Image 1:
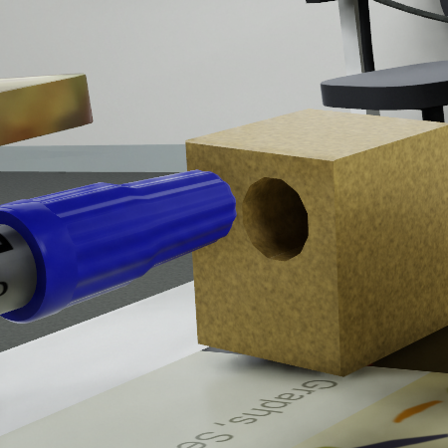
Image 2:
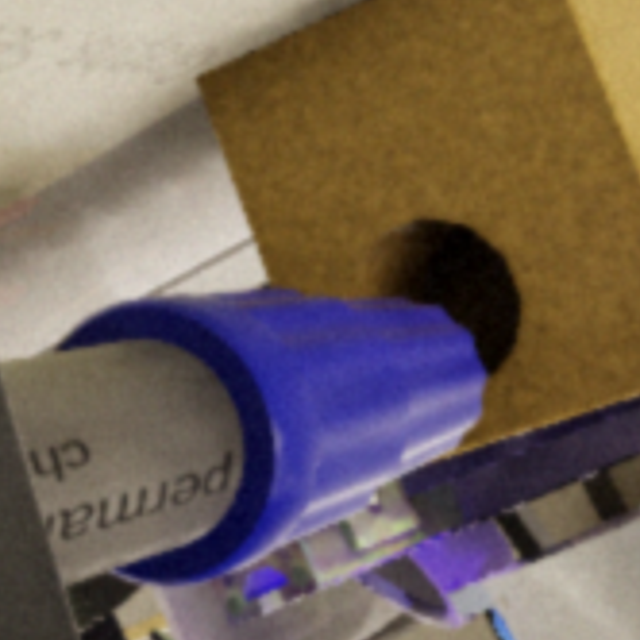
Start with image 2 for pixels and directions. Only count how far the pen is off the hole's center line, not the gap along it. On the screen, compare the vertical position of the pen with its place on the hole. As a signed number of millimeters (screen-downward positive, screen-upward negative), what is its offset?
+5.8 mm

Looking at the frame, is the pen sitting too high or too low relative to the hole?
Too low

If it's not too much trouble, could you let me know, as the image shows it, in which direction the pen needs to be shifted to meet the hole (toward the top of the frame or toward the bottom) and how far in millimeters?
Toward the top of the frame, 5.8 mm

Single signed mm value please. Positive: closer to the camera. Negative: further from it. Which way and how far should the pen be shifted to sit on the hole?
-2.9
